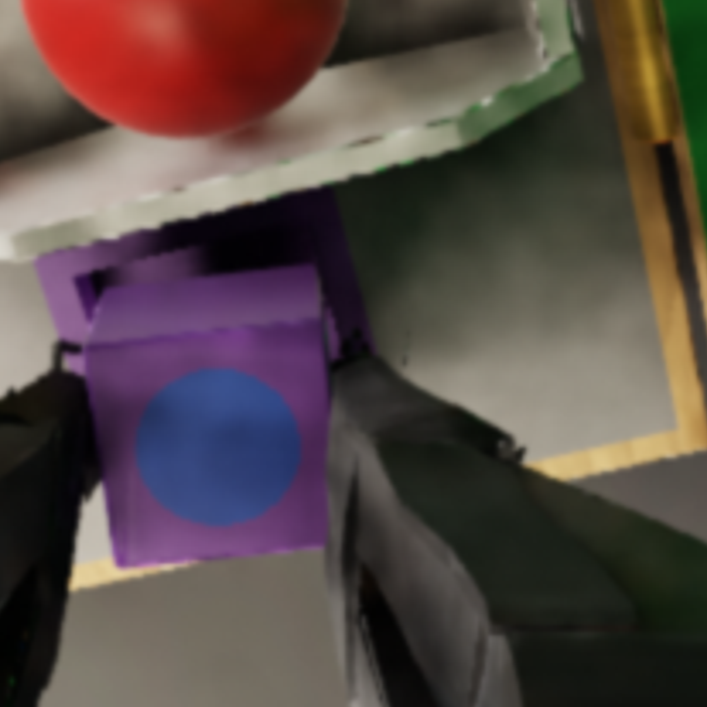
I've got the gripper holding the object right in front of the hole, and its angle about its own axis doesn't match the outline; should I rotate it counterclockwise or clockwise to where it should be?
Rotate it 7° counterclockwise.
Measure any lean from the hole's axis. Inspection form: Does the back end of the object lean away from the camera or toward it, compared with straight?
The back end leans 8° toward the camera.
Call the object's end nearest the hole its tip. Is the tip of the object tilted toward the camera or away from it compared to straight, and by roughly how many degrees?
Away from the camera, 8°
